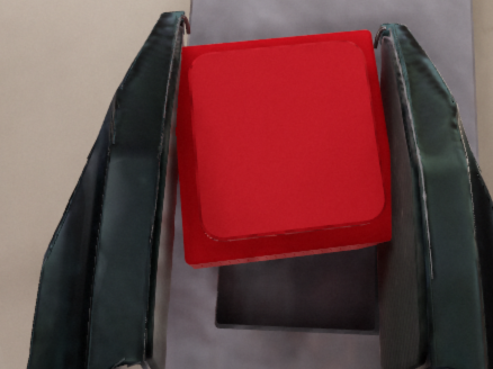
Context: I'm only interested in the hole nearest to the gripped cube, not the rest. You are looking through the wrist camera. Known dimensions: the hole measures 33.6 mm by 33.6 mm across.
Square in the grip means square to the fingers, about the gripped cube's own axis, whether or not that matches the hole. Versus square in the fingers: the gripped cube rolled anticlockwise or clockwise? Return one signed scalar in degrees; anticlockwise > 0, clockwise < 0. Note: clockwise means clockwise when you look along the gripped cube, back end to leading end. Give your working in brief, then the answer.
Across its leading end, its midline runs from [185, 179] to [350, 161]
Square in the fingers, that would run from [185, 167] to [351, 174]
So it's rolled about 9° anticlockwise
Answer: +9

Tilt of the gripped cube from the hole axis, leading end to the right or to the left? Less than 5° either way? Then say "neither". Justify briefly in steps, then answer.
Leading end at [268, 170]
30 mm back along its center line: [279, 147]
If it were straight, that would be at [277, 146]
The difference has a component of 2.3 px to the right
At about 6.29 px/mm, that's 2.3 / 6.29 = 0.4 mm
Its back end leans asin(0.4 / 30) = 1° that way, so its leading end points to the left
Answer: neither

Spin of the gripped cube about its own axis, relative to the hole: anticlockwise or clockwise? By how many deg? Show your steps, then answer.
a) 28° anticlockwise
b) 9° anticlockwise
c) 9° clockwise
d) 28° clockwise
Across its leading end, its midline runs from [185, 179] to [350, 161]
Matched to the hole, that would run from [185, 166] to [351, 175]
So it's rolled about 9° anticlockwise
Answer: b

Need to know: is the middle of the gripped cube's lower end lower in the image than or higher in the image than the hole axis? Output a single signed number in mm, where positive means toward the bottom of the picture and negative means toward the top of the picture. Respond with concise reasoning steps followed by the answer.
Leading end at [268, 170], hole at [307, 236]
Gap along the axis ≈ 5.5 mm
Pushed straight in, it lands at [267, 174]
Its miss has a component of 62.1 px toward the top of the picture
Scale that way ≈ 5.36 px/mm
Offset = 62.1 / 5.36 = 11.6 mm
Answer: -11.6

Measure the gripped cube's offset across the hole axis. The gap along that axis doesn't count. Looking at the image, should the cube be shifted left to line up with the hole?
No

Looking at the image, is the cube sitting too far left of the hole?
Yes

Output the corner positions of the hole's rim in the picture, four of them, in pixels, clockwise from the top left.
[226, 143], [394, 152], [395, 336], [214, 328]

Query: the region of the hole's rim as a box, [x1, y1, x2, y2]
[214, 143, 395, 336]

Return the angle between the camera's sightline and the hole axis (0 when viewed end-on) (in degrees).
6
